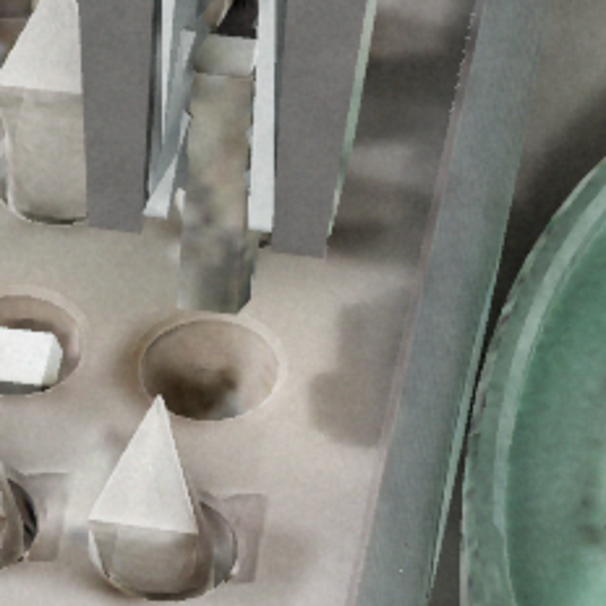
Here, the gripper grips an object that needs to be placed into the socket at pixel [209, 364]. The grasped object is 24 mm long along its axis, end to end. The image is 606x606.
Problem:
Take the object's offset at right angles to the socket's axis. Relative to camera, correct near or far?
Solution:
Far
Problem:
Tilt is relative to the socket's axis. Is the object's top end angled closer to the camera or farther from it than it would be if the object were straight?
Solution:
It's angled farther from the camera.
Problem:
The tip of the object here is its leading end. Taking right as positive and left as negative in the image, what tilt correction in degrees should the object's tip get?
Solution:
3°
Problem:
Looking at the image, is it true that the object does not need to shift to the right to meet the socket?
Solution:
Yes
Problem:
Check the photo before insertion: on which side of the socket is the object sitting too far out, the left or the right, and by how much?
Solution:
The right, 0.6 mm
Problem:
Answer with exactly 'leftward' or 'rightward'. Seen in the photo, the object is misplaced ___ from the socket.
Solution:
rightward
